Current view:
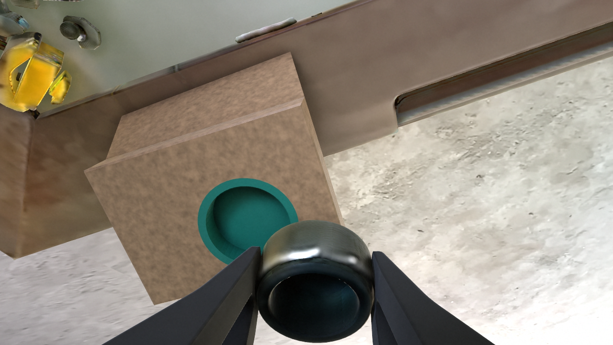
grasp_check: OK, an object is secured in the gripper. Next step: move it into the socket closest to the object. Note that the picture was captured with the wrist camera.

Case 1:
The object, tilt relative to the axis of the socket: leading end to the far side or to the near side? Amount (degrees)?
Near side, 10°
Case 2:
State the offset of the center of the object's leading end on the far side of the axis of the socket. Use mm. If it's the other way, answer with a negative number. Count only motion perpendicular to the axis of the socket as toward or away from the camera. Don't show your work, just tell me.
-15.2
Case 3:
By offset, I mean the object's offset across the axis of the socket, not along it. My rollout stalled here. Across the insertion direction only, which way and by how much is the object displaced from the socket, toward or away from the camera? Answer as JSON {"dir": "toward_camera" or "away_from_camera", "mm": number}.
{"dir": "toward_camera", "mm": 15.2}
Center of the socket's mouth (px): (248, 226)
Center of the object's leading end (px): (316, 262)
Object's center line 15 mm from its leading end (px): (314, 299)
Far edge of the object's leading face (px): (302, 299)
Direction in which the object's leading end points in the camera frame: [0.06, -0.49, 0.87]
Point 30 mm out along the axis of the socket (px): (230, 265)
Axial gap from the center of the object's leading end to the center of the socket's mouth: 38.6 mm
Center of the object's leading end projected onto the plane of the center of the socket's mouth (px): (319, 211)
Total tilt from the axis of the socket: 10°
